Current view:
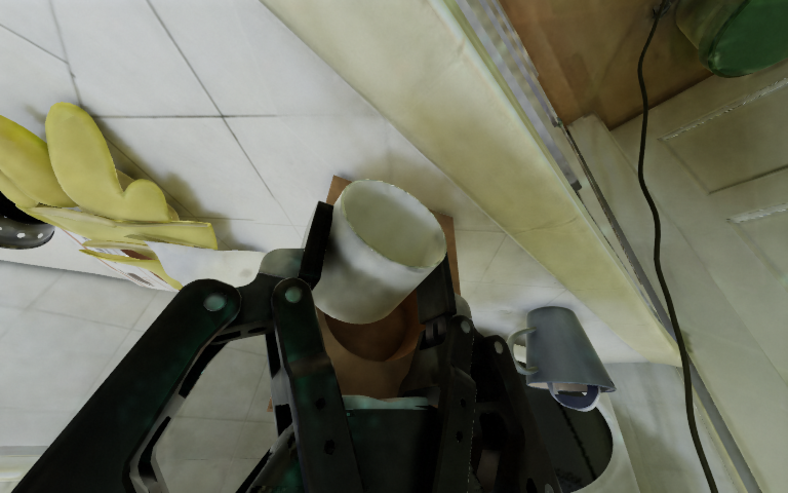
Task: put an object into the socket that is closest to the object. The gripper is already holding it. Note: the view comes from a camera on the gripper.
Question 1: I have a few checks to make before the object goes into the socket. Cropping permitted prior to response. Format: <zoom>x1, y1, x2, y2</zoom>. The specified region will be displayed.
<zoom>190, 100, 520, 430</zoom>
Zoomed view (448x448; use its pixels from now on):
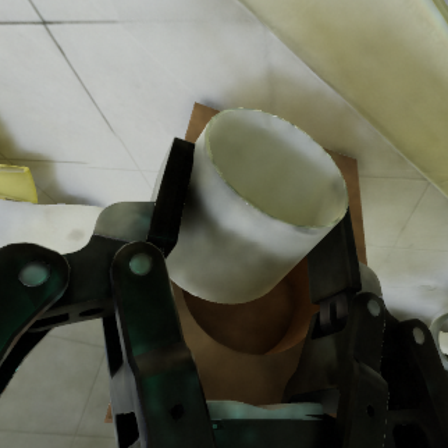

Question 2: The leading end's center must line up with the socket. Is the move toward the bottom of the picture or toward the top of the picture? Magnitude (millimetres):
12.6 mm down

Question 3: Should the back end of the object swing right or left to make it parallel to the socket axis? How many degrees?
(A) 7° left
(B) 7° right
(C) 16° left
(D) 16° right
A

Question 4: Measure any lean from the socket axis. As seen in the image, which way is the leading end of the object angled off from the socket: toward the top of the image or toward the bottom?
bottom

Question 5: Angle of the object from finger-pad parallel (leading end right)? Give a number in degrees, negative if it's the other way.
0
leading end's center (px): (221, 240)
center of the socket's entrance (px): (257, 278)
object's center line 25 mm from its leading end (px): (246, 210)
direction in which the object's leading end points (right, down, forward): [-0.50, 0.55, 0.67]
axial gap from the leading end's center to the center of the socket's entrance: 6.9 mm
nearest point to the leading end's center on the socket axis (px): (263, 274)
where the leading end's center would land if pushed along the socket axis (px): (217, 245)
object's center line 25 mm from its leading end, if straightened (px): (239, 215)
